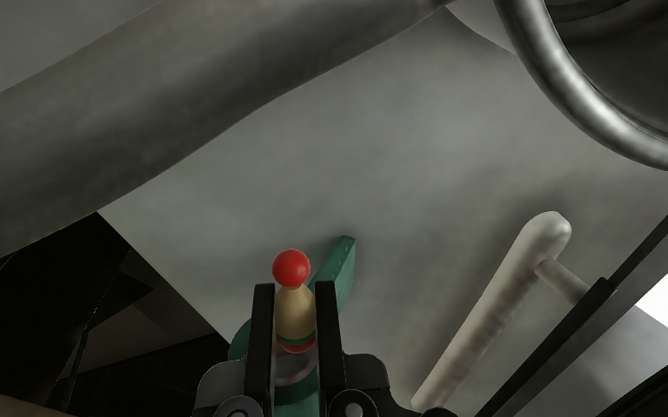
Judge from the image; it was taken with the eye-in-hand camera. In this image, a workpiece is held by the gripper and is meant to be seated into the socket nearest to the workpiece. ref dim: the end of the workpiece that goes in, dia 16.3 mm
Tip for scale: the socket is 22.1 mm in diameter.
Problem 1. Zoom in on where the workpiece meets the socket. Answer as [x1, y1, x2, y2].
[180, 207, 390, 417]
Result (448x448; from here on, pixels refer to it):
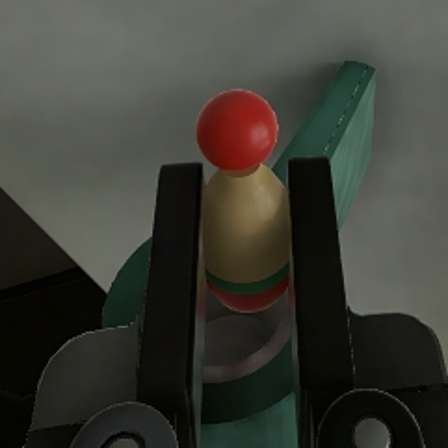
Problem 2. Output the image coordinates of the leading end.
(251, 281)
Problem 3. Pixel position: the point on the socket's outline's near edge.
(227, 365)
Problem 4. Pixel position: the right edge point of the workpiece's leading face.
(289, 274)
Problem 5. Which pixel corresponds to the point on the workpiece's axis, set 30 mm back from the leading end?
(239, 156)
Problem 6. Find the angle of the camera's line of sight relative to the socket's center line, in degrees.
32.1°
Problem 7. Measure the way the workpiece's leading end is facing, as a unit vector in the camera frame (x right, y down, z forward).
[0.00, 0.83, 0.56]
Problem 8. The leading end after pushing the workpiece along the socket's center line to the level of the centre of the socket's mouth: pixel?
(252, 297)
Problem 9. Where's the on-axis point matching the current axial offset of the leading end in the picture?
(218, 286)
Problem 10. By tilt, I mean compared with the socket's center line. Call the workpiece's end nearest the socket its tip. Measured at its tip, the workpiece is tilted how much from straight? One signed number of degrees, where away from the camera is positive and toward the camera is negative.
-2.1°
